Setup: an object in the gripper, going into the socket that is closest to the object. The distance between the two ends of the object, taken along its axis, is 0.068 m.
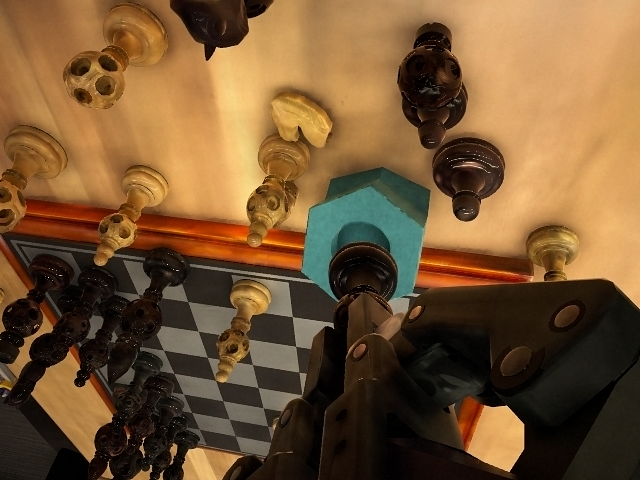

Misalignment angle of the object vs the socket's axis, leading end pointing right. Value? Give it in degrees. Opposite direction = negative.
-9
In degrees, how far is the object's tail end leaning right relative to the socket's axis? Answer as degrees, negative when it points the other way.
9
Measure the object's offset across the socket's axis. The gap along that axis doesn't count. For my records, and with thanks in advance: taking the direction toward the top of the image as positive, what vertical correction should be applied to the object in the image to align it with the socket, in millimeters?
-1.6 mm
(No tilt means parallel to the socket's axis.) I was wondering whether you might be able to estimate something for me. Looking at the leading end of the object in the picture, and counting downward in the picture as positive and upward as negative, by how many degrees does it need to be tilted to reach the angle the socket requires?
+8°
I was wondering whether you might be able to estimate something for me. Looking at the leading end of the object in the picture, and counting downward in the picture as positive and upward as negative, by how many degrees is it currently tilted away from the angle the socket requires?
-8°
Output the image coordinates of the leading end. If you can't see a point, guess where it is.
[362, 272]
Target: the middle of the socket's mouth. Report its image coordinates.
[360, 250]
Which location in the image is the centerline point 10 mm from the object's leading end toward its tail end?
[363, 282]
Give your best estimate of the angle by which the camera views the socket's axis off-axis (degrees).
15 deg
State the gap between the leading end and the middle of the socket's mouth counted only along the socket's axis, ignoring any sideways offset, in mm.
47.7 mm
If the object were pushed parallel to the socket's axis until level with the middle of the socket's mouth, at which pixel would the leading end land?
[378, 248]
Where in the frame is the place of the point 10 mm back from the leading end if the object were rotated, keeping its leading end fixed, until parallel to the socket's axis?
[358, 279]
